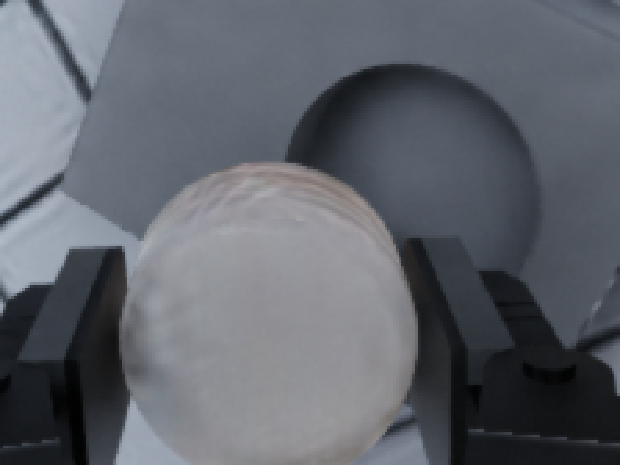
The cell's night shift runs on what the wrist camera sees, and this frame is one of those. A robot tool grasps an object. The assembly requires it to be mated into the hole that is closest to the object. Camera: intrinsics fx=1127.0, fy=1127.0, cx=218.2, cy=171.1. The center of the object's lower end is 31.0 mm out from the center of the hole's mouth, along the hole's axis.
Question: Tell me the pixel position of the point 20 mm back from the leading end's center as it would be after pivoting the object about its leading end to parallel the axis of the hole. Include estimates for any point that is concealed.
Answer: (202, 350)
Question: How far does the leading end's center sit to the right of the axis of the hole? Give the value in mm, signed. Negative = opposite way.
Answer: -10.1
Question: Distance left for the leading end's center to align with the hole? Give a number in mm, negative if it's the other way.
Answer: -10.1
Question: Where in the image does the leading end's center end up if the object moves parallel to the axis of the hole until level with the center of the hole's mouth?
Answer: (343, 230)
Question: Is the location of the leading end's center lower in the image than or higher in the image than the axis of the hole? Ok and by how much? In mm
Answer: lower, 6.8 mm
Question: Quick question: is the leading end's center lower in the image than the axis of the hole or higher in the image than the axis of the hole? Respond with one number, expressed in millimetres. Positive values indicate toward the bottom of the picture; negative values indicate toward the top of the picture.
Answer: +6.8
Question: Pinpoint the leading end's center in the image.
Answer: (267, 294)
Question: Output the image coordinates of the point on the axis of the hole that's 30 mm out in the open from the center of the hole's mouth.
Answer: (339, 258)
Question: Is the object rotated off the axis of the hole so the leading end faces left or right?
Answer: left
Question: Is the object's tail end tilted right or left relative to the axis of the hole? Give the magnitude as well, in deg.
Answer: right, 23.8°
